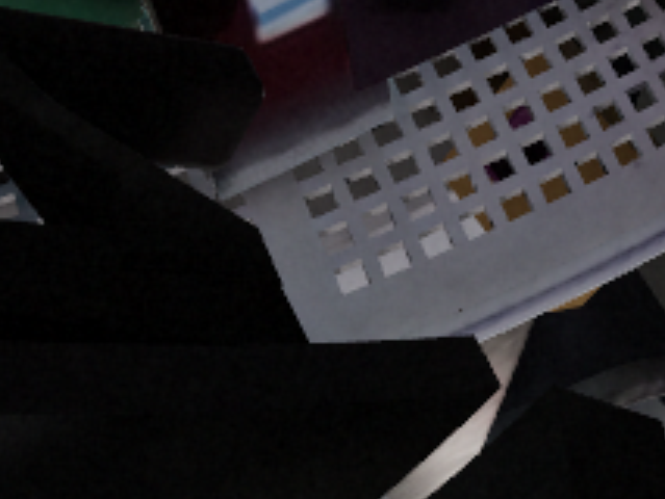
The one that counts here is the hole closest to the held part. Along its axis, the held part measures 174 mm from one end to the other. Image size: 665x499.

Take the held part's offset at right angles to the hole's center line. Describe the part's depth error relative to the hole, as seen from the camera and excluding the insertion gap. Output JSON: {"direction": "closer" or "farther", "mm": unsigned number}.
{"direction": "closer", "mm": 12}
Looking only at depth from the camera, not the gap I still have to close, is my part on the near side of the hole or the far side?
It's on the near side.
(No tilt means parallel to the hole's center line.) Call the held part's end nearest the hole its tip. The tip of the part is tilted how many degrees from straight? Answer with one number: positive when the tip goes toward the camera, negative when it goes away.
+15°
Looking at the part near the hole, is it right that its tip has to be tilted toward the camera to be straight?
No
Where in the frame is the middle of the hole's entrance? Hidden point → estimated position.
(520, 148)
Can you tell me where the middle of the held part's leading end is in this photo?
(239, 111)
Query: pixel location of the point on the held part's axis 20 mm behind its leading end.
(153, 98)
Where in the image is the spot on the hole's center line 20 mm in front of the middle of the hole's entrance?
(494, 145)
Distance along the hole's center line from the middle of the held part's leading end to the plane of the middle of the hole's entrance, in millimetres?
154 mm
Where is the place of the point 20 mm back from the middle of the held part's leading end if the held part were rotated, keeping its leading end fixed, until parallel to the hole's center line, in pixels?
(168, 100)
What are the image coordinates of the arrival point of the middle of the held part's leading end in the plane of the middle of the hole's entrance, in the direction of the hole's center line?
(551, 153)
